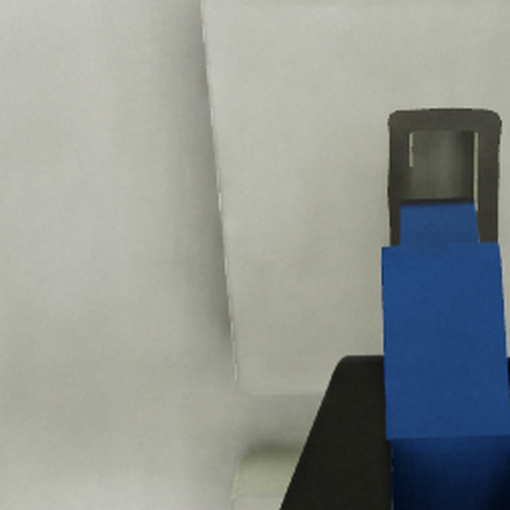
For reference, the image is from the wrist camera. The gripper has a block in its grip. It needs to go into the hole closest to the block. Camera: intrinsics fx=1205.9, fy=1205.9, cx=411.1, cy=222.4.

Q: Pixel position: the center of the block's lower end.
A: [440, 284]
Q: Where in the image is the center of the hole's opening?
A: [443, 210]
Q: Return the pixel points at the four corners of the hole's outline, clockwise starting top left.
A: [409, 130], [479, 130], [476, 285], [410, 285]
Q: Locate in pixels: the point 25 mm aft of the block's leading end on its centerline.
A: [450, 475]
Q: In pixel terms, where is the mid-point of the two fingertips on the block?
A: [434, 381]
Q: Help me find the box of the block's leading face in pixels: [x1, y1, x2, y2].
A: [400, 196, 476, 365]
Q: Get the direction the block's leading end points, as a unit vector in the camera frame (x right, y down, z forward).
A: [-0.01, -0.52, 0.85]
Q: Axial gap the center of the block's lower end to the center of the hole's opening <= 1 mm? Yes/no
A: No
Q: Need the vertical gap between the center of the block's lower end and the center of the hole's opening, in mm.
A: 24.0 mm
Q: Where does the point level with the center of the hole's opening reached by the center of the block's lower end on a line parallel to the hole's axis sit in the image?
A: [439, 171]
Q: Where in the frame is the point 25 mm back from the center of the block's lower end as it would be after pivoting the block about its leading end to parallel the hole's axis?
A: [441, 460]
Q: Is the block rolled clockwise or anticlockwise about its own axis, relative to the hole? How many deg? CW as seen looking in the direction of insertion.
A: Anticlockwise, 2 degrees
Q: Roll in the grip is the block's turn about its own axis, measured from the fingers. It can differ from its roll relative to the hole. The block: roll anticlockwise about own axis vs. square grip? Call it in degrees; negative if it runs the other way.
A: 2
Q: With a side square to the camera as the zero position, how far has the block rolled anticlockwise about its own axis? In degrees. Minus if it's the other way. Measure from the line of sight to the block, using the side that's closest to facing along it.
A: -1
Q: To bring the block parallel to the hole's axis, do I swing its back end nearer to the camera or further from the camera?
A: Nearer
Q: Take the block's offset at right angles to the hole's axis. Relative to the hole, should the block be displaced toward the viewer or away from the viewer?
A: Away from the viewer
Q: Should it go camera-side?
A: No.
